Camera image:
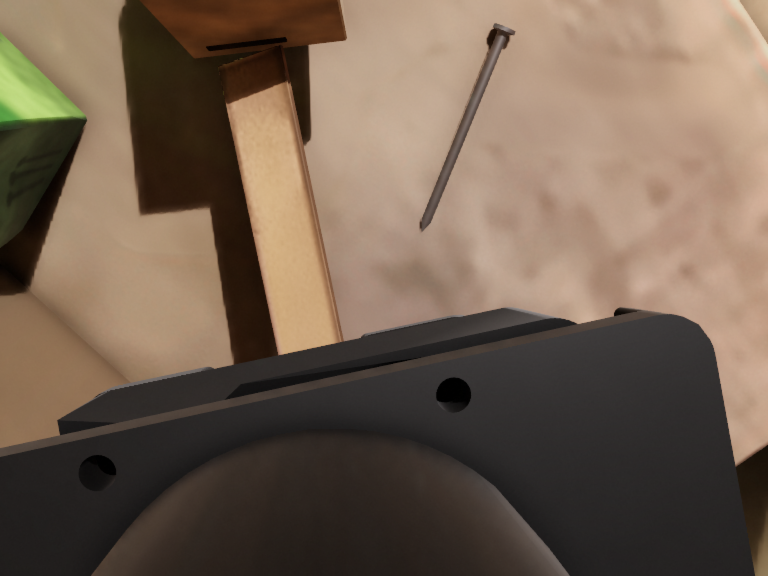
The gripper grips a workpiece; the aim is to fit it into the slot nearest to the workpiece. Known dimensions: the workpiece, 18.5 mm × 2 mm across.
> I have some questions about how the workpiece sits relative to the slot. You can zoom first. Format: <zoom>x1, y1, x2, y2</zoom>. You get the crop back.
<zoom>0, 0, 390, 390</zoom>
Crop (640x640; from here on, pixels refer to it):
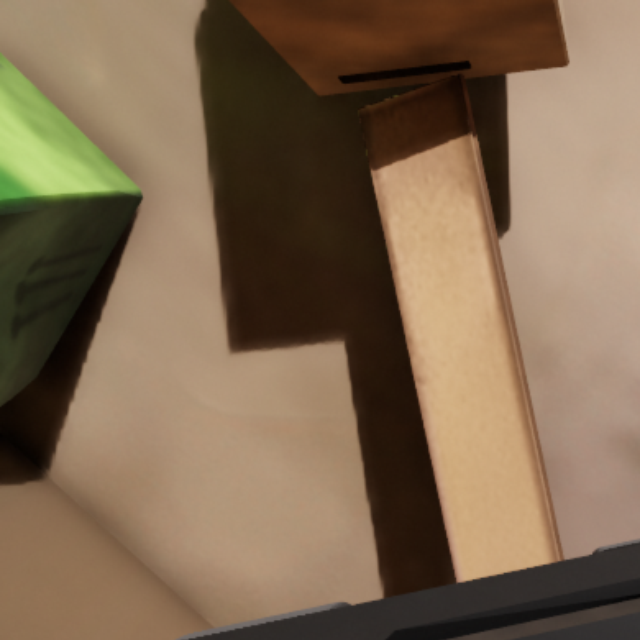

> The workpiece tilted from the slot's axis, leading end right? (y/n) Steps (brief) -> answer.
Leading end at (410, 92)
50 mm back along its center line: (476, 409)
If it were straight, that would be at (448, 414)
The difference has a component of 27.8 px right
At about 6.49 px/mm, that's 27.8 / 6.49 = 4.3 mm
Its tail end leans asin(4.3 / 50) = 5° that way, so its leading end points left
Final answer: No

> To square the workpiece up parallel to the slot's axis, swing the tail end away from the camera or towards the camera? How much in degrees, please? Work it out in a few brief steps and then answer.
If it were straight, the workpiece would be seen about 72° from end-on
It's seen about 71° from end-on
Its tail end leans 72 - 71 = 1° towards the camera, so its leading end points away from the camera
Final answer: 1 degree away

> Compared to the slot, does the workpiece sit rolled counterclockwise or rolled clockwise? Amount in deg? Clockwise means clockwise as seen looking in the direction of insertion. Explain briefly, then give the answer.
Across its leading end, its midline runs from (360, 109) to (462, 74)
Matched to the slot, that would run from (351, 104) to (468, 80)
So it's rolled about 20° counterclockwise
Final answer: 20 degrees counterclockwise
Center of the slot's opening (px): (405, 72)
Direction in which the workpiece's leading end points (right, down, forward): [-0.20, -0.98, -0.02]
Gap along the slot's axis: 3.1 mm
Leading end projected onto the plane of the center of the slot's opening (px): (407, 72)
